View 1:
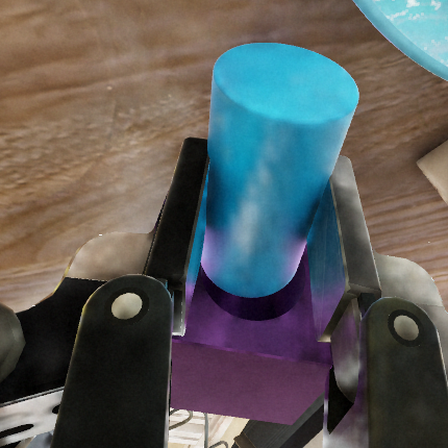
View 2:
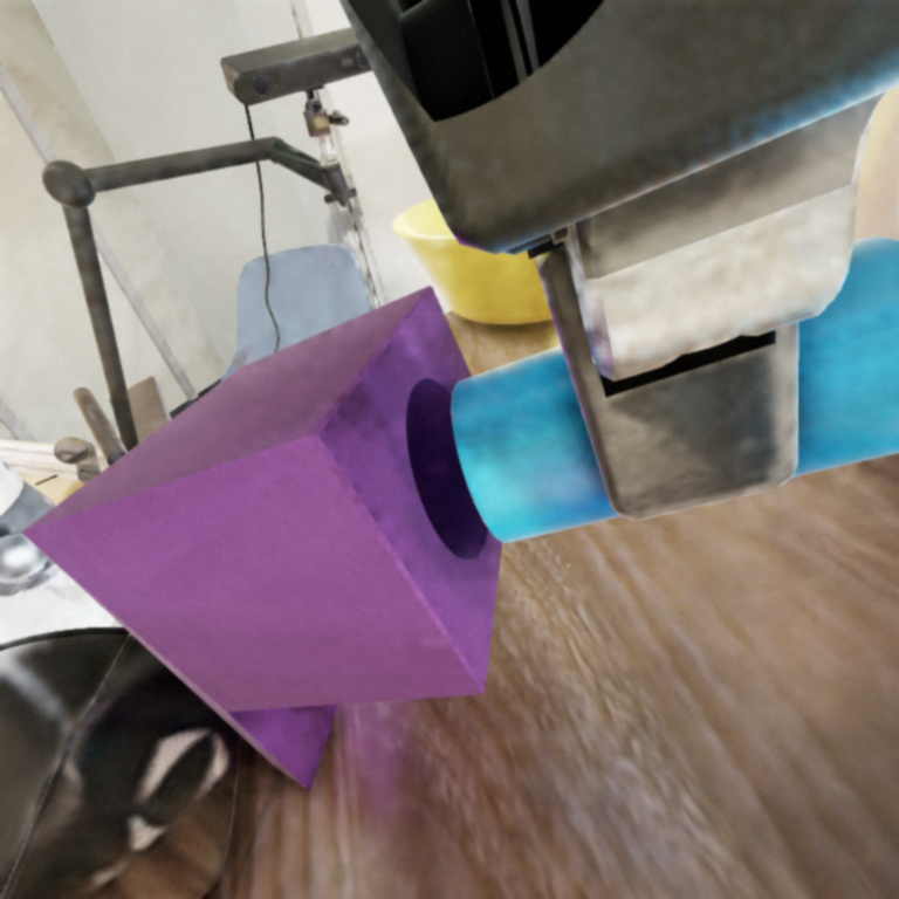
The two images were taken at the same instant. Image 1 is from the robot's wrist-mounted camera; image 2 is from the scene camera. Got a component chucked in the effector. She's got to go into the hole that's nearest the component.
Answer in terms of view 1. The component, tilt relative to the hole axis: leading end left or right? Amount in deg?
right, 4°

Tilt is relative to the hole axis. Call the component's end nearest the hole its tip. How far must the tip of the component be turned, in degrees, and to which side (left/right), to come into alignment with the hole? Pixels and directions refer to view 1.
4 degrees, left

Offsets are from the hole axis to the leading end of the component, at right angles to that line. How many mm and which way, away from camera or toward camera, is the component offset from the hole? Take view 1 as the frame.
1.5 mm away from the camera.

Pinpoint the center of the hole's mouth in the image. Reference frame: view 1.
(254, 268)

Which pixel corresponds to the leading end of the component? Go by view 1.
(249, 252)

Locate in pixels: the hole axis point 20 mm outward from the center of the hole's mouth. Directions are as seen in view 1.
(269, 228)

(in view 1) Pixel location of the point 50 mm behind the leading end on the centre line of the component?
(279, 116)

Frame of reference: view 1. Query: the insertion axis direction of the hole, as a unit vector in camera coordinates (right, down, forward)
[-0.25, 0.72, 0.65]

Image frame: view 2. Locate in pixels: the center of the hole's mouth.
(453, 466)

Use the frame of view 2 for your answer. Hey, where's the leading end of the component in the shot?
(483, 461)

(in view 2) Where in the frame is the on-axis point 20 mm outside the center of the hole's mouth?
(567, 436)

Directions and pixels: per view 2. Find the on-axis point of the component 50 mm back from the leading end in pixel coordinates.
(808, 366)

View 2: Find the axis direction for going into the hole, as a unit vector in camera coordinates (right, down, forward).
[-0.90, 0.25, 0.36]

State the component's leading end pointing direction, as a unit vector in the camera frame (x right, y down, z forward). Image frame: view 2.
[-0.91, 0.28, 0.30]

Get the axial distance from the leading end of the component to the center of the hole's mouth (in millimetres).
4.5 mm

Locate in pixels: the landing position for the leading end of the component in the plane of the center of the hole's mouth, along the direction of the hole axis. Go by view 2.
(460, 467)

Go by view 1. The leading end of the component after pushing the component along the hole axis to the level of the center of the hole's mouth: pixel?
(247, 260)

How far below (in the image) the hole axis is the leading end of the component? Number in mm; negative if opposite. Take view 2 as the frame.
0.4

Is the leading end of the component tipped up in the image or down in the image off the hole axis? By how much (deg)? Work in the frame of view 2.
down, 1°

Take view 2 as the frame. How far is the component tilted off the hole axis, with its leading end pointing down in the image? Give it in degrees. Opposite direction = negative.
1
